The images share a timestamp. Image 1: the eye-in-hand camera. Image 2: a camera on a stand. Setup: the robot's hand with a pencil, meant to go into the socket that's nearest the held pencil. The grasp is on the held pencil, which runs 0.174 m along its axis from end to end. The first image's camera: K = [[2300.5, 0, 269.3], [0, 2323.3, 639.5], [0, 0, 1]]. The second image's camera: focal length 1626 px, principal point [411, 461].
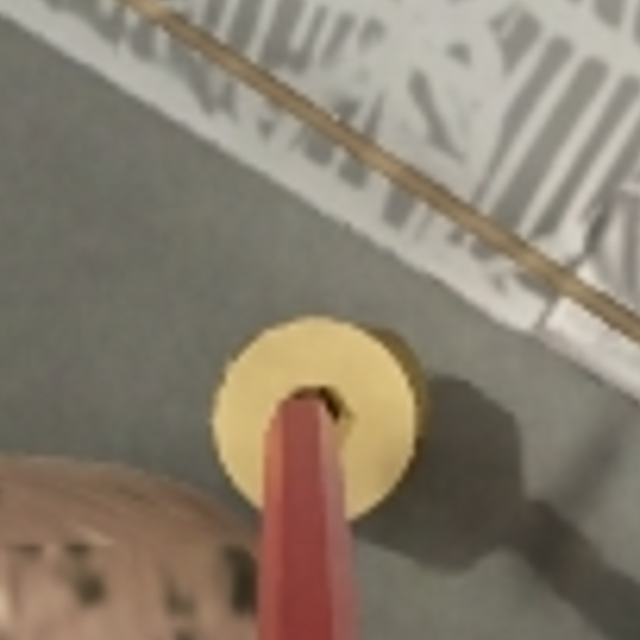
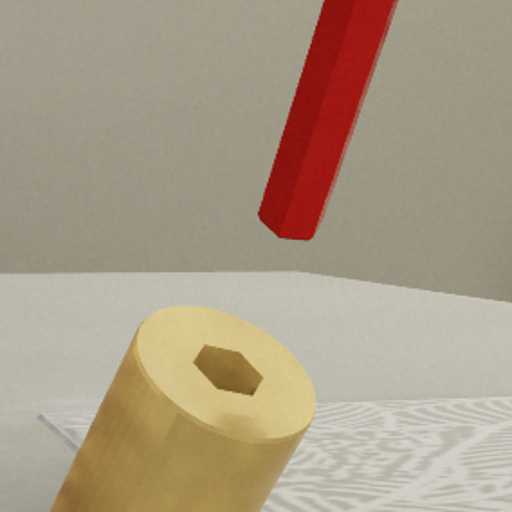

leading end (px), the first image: [301, 426]
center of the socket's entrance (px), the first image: [315, 422]
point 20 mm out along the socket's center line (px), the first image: [325, 429]
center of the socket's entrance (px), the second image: [228, 370]
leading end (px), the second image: [288, 223]
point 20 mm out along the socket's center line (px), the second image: [301, 234]
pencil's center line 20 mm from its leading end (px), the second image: [339, 67]
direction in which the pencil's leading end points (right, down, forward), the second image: [-0.31, 0.68, 0.66]
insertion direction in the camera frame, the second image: [-0.45, 0.70, 0.56]
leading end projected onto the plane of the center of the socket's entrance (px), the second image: [218, 355]
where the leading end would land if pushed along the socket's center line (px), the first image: [293, 420]

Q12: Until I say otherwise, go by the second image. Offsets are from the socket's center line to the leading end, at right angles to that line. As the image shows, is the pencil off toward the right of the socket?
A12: No

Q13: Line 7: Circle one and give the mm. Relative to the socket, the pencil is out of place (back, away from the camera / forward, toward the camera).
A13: Back, away from the camera, 1.7 mm

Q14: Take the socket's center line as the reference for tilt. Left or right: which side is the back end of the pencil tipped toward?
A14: Left

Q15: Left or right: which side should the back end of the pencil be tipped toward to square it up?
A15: Right

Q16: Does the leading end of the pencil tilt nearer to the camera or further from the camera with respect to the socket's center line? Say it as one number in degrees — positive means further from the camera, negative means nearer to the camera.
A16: +7

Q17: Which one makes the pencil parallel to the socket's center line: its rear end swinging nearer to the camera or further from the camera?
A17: further
